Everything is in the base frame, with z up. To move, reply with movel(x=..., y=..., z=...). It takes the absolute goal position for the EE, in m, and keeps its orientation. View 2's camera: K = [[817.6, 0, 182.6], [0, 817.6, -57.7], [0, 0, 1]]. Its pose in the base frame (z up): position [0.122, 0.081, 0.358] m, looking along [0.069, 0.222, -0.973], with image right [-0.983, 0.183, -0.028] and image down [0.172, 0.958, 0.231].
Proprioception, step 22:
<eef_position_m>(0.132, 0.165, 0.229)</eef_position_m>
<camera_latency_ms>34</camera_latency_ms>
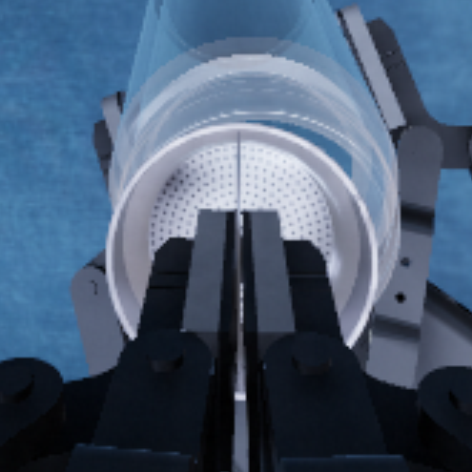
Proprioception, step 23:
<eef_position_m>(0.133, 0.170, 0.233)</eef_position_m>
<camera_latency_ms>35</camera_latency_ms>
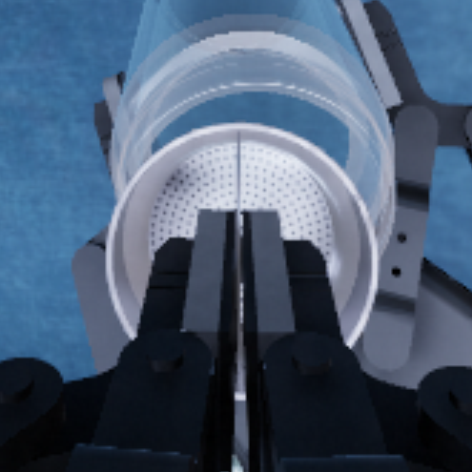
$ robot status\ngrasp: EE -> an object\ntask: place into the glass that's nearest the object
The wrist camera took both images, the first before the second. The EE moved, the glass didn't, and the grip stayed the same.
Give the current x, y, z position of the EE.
(0.133, 0.170, 0.233)
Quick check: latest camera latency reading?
35 ms
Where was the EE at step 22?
(0.132, 0.165, 0.229)
